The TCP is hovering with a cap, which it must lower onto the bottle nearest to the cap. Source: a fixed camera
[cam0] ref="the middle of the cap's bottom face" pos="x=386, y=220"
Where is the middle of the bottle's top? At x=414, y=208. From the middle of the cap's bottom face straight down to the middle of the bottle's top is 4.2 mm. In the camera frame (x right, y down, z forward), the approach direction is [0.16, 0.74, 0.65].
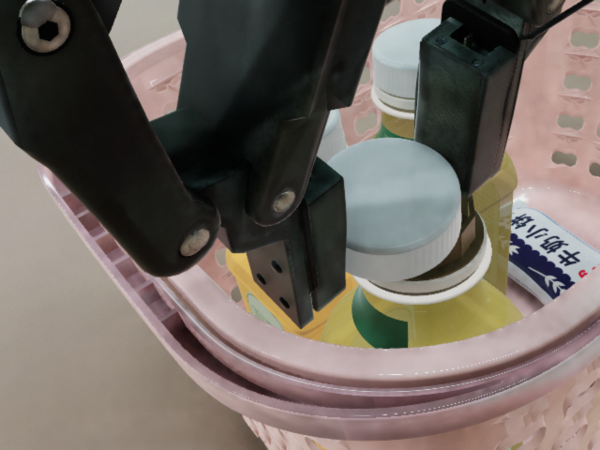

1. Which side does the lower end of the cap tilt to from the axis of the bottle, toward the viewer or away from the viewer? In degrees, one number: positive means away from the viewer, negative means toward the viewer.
11.9
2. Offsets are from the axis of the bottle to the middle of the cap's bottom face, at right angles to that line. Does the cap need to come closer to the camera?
No.
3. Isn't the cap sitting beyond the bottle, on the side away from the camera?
No
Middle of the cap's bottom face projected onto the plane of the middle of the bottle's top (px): x=387, y=231
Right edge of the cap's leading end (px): x=460, y=214
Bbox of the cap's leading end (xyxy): [314, 165, 460, 282]
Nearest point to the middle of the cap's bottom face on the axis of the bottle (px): x=413, y=197
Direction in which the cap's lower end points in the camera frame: [0.14, 0.59, 0.80]
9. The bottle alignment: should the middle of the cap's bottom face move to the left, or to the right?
Right
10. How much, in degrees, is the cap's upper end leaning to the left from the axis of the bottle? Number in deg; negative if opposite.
-1.7
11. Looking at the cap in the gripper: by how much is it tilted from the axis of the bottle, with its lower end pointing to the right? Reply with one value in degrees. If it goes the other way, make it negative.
-1.7
